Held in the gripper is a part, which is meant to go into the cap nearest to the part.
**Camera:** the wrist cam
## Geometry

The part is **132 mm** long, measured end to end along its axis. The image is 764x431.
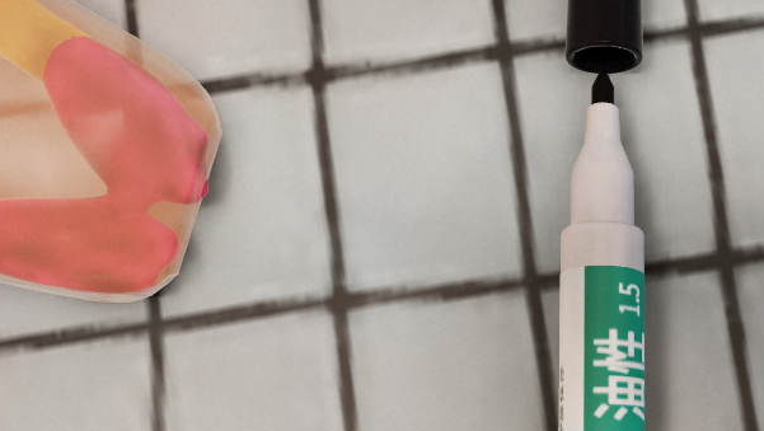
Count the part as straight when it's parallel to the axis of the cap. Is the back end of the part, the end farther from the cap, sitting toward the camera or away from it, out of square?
Toward the camera
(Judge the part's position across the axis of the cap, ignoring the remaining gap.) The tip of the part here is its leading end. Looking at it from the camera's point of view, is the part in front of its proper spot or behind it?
front
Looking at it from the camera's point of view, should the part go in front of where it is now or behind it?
behind
